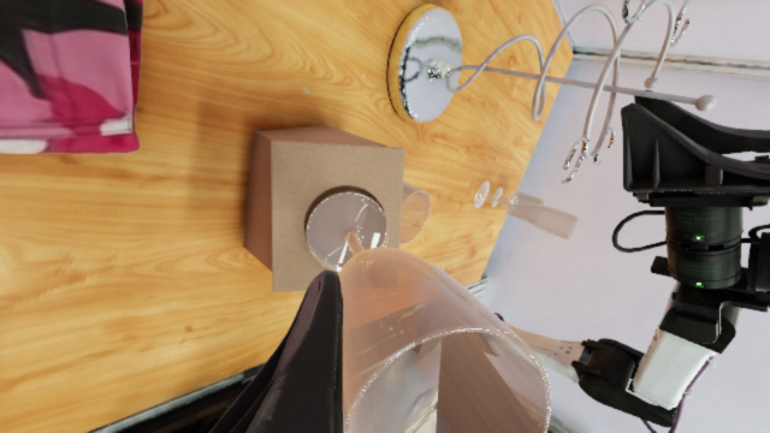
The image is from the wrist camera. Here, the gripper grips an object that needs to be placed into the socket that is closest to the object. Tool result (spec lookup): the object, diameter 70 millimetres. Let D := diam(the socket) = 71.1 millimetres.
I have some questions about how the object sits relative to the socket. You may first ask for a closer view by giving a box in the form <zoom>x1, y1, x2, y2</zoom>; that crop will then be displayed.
<zoom>240, 63, 610, 433</zoom>
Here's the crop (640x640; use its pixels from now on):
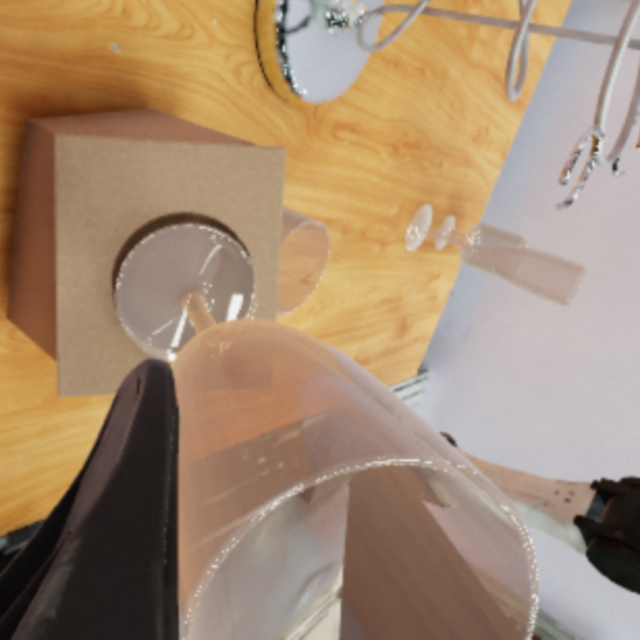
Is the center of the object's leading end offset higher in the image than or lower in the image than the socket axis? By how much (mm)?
4 mm lower
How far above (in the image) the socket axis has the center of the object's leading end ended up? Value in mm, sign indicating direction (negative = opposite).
-4
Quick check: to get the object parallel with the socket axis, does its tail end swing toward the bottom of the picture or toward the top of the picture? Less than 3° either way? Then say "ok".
ok
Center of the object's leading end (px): [188, 294]
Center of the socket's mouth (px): [184, 283]
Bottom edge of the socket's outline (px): [186, 352]
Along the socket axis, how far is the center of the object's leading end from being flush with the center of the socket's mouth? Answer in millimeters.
Can't tell exactly when looking along the axis: about 0 to 18 mm. A look from the side would settle it.
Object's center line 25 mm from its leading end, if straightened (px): [194, 307]
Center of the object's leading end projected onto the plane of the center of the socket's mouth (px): [187, 292]
